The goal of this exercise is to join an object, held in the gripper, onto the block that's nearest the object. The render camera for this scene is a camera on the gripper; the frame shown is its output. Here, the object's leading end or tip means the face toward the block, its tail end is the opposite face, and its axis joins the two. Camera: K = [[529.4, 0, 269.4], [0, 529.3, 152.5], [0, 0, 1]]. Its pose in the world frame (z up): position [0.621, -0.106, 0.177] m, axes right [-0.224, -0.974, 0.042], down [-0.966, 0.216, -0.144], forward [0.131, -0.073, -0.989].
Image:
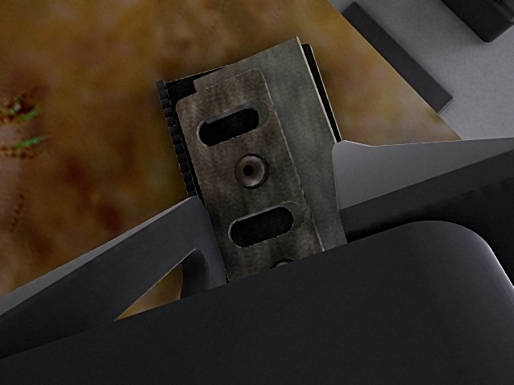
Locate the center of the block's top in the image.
(283, 219)

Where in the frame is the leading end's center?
(287, 218)

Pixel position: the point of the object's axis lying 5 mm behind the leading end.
(282, 218)

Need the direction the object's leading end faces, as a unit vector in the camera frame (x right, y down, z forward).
[0.25, 0.12, 0.96]

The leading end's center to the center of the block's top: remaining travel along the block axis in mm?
Can't tell exactly when looking along the axis: about 0 to 11 mm. A side view would settle it.

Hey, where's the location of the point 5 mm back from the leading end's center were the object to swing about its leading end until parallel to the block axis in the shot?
(289, 217)

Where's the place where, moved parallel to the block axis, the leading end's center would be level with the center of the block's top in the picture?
(285, 219)

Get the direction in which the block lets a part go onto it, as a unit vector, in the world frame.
[0.00, 0.00, -1.00]

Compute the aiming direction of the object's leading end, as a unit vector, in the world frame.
[-0.04, -0.29, -0.96]

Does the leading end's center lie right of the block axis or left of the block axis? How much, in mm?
0.5 mm right

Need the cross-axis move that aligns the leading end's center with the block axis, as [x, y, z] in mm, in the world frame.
[-0.1, 0.5, 0.0]

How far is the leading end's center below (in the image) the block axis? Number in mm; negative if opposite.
-0.2

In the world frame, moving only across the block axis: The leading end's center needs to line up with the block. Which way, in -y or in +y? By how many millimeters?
0.5 mm +y

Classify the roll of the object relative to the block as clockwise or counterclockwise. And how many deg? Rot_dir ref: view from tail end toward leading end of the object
0.4° counterclockwise

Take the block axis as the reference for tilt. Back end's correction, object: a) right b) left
a

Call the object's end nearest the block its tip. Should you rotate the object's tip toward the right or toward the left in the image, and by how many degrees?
Toward the left, 16.8°

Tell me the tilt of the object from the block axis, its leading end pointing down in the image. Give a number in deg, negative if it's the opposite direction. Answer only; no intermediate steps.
-1.4

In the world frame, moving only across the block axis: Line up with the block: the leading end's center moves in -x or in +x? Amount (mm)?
0.1 mm -x

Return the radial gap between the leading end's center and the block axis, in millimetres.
0.5
